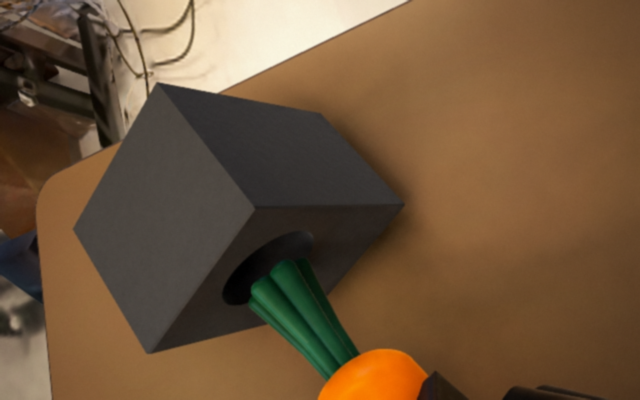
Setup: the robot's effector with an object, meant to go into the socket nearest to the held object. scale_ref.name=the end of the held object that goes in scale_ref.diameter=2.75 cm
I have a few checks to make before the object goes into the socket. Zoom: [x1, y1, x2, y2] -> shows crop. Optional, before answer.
[150, 110, 440, 400]
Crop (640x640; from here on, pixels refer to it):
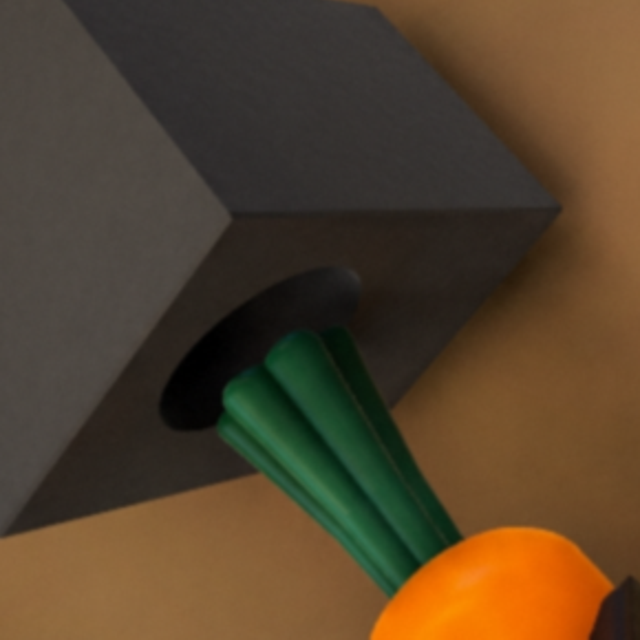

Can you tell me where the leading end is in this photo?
[275, 370]

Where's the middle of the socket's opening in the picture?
[263, 350]

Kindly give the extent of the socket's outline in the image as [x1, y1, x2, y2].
[159, 266, 361, 431]

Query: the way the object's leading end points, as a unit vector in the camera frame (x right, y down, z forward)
[-0.60, -0.68, 0.43]

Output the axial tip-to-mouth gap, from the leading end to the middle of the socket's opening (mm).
2 mm

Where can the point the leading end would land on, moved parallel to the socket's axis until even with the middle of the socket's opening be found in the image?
[265, 357]

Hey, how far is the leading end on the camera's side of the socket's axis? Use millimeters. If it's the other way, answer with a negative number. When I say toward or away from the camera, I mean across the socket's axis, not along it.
-2

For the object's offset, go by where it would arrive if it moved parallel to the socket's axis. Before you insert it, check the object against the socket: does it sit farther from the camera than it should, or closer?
Farther

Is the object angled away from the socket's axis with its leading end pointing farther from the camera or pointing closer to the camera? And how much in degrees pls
Farther, 1°
